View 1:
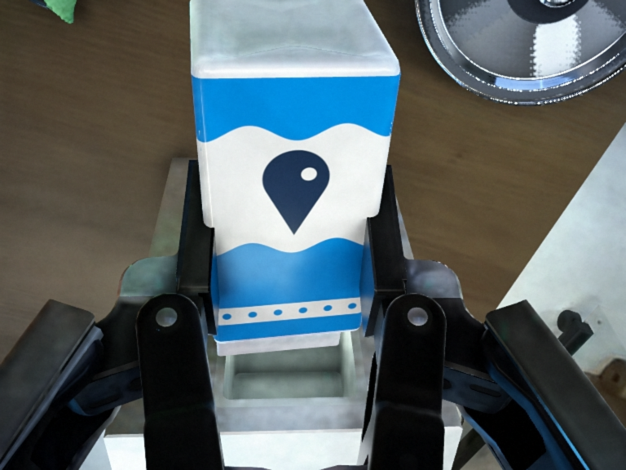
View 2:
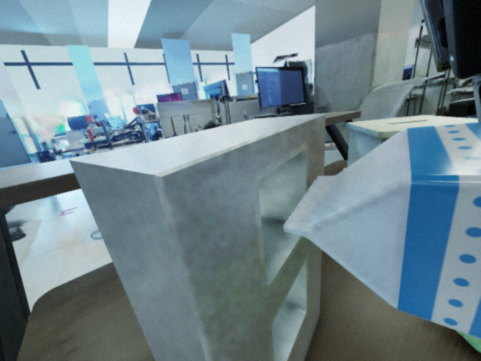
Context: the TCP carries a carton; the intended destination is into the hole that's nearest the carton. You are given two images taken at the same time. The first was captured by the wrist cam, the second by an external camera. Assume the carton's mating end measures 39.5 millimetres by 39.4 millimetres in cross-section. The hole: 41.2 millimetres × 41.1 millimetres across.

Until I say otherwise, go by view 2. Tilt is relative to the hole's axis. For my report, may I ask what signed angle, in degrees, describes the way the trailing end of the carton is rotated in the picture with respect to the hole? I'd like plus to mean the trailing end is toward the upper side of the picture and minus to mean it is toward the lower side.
+3.2°

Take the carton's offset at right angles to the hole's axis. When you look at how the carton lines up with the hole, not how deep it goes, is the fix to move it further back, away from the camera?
No

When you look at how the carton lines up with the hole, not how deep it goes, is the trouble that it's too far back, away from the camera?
Yes

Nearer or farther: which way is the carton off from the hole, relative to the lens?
Farther

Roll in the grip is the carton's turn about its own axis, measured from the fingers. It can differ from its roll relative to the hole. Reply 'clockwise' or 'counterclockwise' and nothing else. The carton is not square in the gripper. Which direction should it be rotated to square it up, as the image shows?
clockwise

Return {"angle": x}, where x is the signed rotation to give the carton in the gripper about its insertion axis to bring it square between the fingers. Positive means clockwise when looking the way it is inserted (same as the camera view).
{"angle": 6.1}

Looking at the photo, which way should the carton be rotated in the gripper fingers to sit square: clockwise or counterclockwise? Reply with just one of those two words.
clockwise

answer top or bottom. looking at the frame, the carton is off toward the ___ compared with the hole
top

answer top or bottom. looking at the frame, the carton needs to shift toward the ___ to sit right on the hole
bottom

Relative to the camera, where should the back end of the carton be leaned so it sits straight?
Away from the camera

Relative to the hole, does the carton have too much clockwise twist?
No.
